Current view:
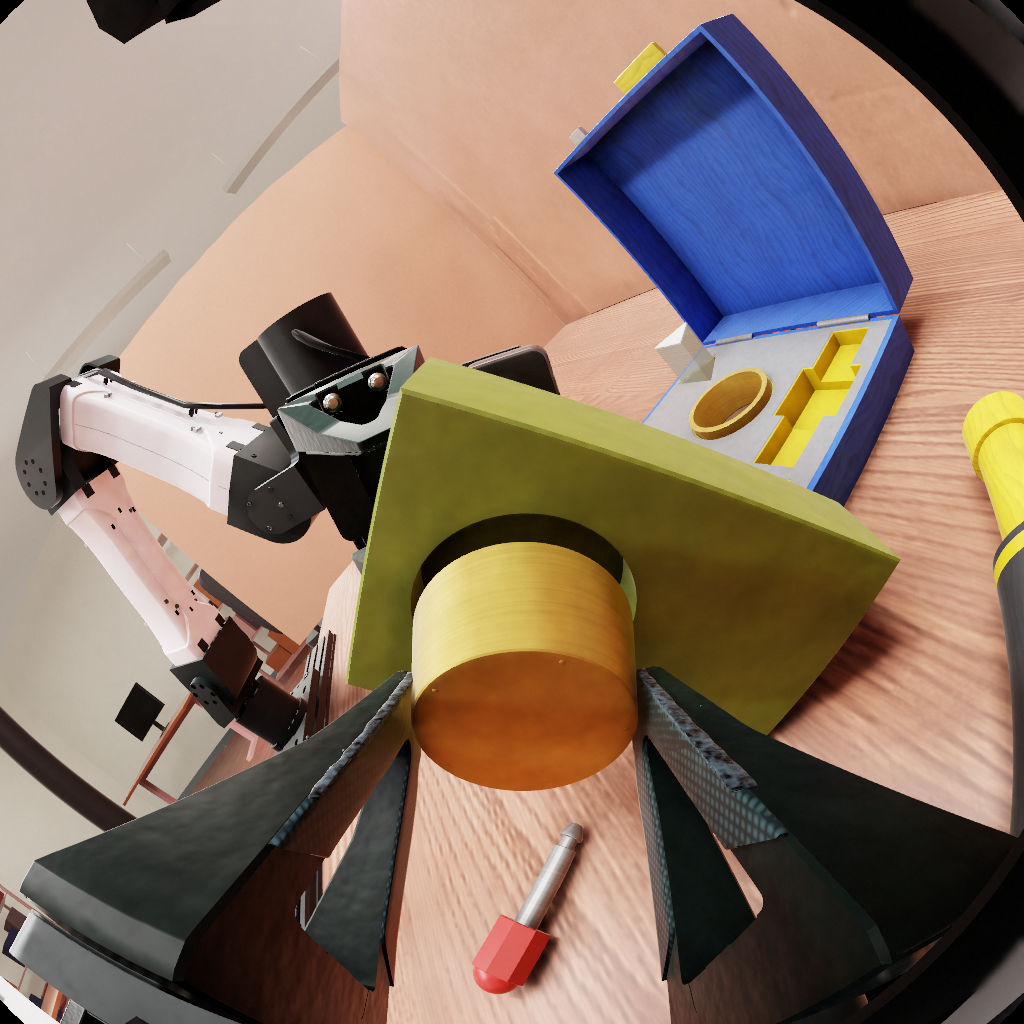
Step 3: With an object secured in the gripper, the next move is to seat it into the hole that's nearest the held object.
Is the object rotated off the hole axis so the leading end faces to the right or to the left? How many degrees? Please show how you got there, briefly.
Leading end at (523, 637)
20 mm back along its center line: (524, 701)
If it were straight, that would be at (525, 704)
The difference has a component of 1.1 px to the left
At about 5.08 px/mm, that's 1.1 / 5.08 = 0.2 mm
Its tail end leans asin(0.2 / 20) = 1° that way, so its leading end points to the right
=> Right, 1 deg

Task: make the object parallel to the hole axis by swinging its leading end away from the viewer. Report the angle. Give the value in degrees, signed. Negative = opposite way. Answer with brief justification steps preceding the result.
If it were straight, the object would be seen about 42° from end-on
It's seen about 40° from end-on
Its tail end leans 42 - 40 = 2° toward the viewer, so its leading end points away from the viewer
=> -2

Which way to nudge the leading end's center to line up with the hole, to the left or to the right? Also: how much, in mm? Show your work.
Leading end at (523, 637), hole at (524, 614)
Gap along the axis ≈ 8.6 mm
Pushed straight in, it lands at (522, 614)
Its miss has a component of 1.8 px to the left
Scale that way ≈ 4.12 px/mm
Offset = 1.8 / 4.12 = 0.4 mm
=> Right, 0.4 mm

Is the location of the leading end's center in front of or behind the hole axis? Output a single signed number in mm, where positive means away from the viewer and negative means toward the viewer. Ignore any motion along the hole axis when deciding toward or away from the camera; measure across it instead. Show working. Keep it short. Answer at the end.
Leading end at (523, 637), hole at (524, 614)
Gap along the axis ≈ 8.6 mm
Pushed straight in, it lands at (522, 614)
Its miss has a component of 0.5 px toward the viewer
Scale that way ≈ 3.16 px/mm
Offset = 0.5 / 3.16 = 0.2 mm
=> -0.2

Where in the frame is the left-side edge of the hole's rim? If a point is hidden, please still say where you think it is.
(412, 617)
